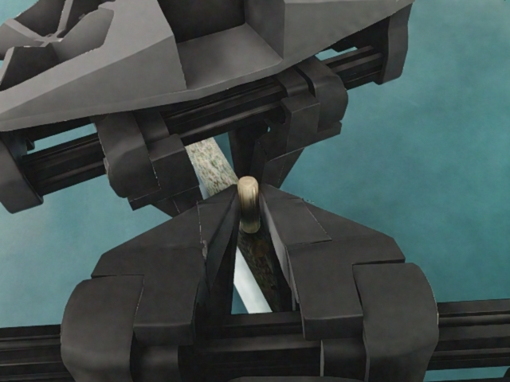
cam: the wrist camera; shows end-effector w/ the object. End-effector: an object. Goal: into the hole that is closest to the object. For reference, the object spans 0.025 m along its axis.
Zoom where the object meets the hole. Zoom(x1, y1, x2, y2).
zoom(190, 160, 320, 290)
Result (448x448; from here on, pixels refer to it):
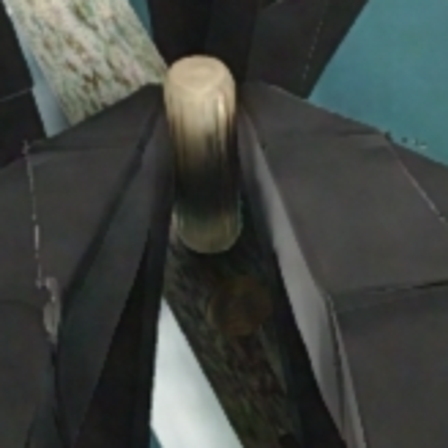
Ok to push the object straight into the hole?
No. Swing the object's upper end 14° toward the camera, pivoting on its bottom. Move the object 3.2 mm right and 7.9 mm toward the camera. Then guide it straight in.
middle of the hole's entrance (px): (239, 305)
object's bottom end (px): (209, 238)
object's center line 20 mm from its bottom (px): (200, 104)
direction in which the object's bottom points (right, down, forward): [0.05, 0.81, 0.59]
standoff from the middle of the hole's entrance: 2.9 mm
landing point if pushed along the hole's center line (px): (210, 251)
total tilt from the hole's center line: 14°
